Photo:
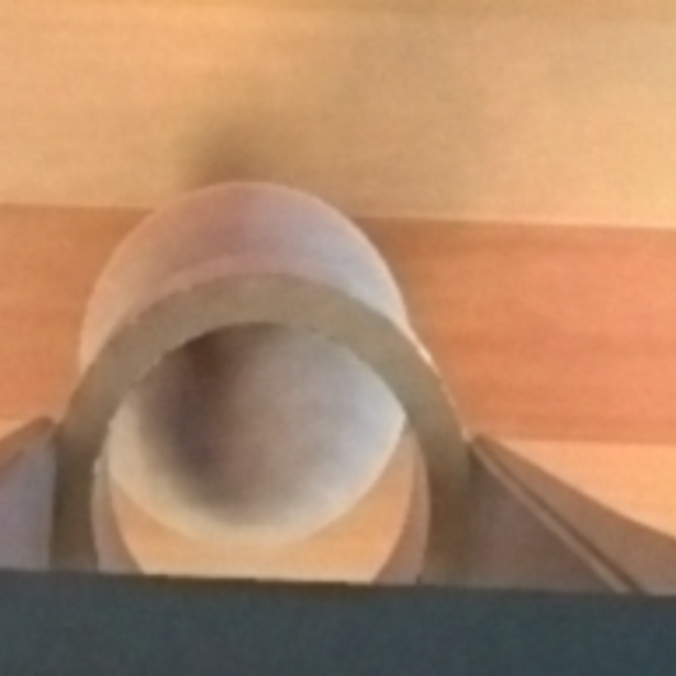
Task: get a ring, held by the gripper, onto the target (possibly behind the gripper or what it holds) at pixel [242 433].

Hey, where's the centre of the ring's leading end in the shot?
[260, 461]

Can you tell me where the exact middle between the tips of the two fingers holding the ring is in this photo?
[251, 463]

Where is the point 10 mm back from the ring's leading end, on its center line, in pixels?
[260, 488]

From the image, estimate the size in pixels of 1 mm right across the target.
9.1

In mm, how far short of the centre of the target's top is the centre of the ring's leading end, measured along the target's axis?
6.9 mm

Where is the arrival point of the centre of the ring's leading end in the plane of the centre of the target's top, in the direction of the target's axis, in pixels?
[261, 430]

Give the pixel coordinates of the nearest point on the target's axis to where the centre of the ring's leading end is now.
[240, 464]

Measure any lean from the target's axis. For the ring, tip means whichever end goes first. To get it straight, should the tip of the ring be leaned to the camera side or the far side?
Lean it 12.1° to the camera side.

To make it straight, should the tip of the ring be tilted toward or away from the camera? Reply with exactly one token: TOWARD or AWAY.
TOWARD

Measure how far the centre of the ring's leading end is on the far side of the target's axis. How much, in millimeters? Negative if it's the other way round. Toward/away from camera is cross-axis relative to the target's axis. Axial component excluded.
-0.4

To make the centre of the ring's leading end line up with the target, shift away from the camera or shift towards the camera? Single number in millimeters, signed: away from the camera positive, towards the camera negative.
0.4

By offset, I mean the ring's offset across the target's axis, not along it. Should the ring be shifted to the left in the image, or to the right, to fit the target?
It should be shifted to the left.
